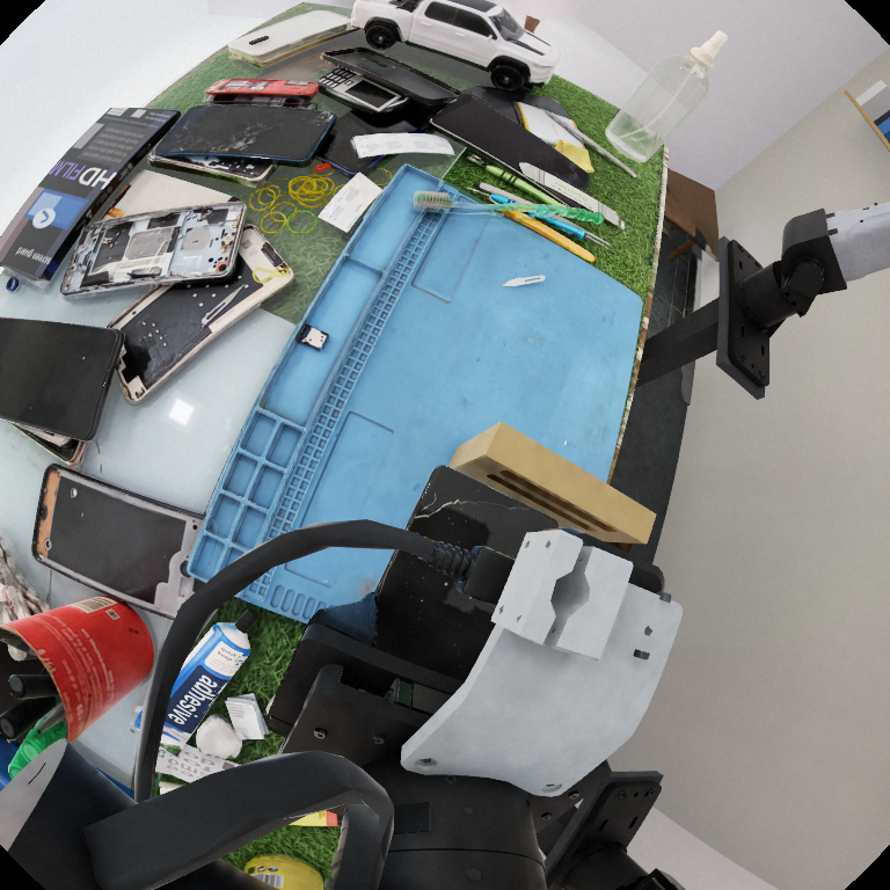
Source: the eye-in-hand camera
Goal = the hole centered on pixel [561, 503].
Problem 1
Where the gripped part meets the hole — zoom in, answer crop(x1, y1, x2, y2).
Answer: crop(260, 270, 710, 720)
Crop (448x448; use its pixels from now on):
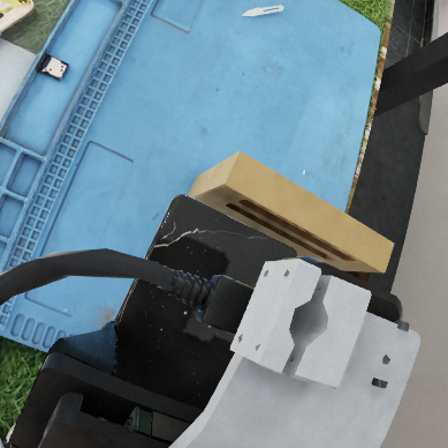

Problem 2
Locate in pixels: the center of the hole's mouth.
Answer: (300, 232)

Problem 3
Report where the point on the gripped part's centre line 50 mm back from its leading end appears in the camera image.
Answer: (199, 309)

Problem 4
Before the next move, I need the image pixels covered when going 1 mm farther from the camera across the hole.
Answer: 0.5

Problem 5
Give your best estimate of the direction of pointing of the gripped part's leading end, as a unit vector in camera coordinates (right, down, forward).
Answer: [0.43, -0.89, 0.18]

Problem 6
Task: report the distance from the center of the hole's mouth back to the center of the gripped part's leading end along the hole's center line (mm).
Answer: 10 mm

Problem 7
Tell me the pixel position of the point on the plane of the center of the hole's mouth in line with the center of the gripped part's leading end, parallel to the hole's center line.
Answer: (248, 205)

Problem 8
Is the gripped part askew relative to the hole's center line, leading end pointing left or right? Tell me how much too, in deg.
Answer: 0 degrees

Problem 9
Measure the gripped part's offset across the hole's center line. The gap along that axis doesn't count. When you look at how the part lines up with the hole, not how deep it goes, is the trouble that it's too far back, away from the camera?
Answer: No

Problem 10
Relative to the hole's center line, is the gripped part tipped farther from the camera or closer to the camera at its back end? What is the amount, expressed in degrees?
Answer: Farther, 4 degrees

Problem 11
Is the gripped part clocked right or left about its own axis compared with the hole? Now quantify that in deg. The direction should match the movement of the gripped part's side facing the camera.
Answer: Left, 2 degrees
